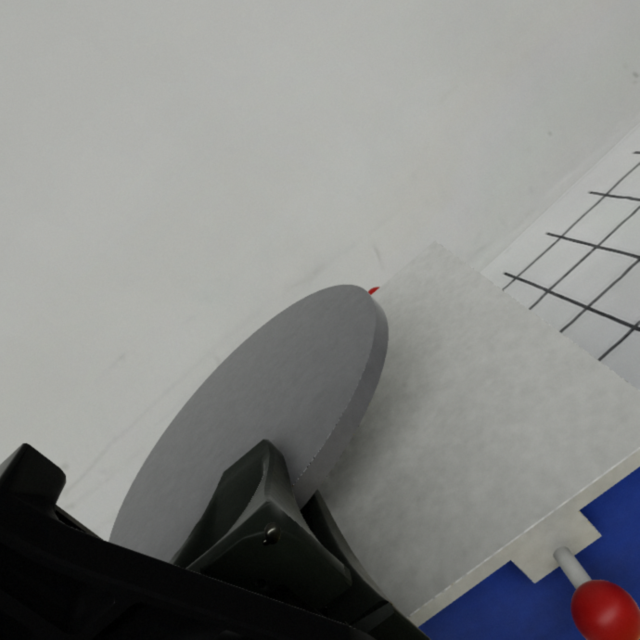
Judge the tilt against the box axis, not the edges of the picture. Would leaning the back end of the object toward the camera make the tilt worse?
No
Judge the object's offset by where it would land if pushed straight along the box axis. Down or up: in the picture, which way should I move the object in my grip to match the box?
up
